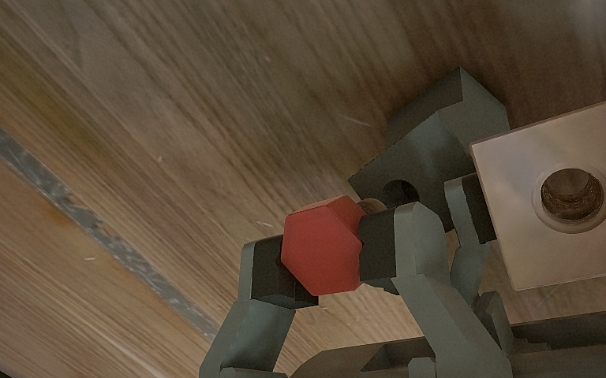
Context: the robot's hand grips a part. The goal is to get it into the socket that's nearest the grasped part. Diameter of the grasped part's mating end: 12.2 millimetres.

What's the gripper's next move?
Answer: Shift the part 0.32 cm right and 0.22 cm toward the top of the picture. Then guide it straight in.
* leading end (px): (373,216)
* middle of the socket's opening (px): (399,199)
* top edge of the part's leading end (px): (373,197)
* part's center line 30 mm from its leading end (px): (325,248)
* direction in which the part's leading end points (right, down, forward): [0.52, -0.23, 0.82]
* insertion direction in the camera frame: [0.50, -0.23, 0.84]
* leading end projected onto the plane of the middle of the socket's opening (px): (390,204)
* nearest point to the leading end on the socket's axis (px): (383,211)
